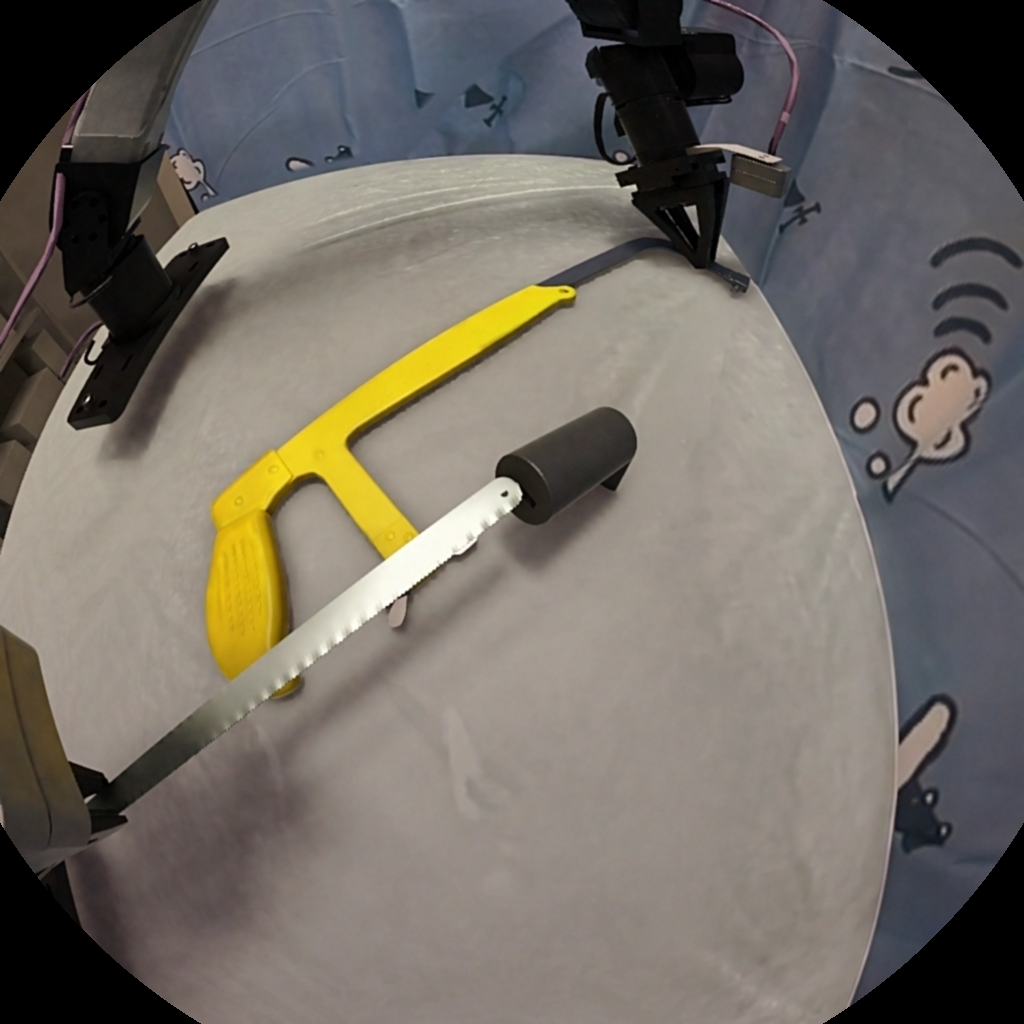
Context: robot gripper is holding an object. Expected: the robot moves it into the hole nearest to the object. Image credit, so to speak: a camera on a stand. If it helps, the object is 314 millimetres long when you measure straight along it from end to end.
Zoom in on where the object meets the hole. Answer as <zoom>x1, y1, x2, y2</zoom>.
<zoom>460, 410, 600, 550</zoom>
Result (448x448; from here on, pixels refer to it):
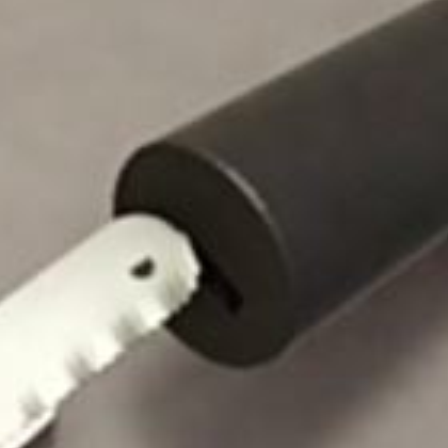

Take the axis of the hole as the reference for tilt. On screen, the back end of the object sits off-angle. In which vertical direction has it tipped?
Down

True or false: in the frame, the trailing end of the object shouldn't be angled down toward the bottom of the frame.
True

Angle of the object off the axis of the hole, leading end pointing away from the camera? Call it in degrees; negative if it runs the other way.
-14

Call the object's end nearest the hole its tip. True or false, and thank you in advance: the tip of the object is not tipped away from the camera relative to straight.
True

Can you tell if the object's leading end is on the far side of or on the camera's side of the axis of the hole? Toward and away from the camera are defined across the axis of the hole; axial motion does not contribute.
camera's side

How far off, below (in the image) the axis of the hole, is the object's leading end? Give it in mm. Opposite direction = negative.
-2.8

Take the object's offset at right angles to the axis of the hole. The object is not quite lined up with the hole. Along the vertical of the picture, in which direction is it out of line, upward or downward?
Upward
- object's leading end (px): (184, 236)
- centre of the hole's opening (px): (197, 259)
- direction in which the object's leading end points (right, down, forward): [0.75, -0.58, 0.33]
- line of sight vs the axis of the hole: 54 degrees

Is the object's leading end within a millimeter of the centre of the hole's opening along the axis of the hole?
no
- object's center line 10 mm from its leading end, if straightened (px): (115, 278)
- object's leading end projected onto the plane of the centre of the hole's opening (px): (219, 215)
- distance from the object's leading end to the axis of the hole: 8.1 mm
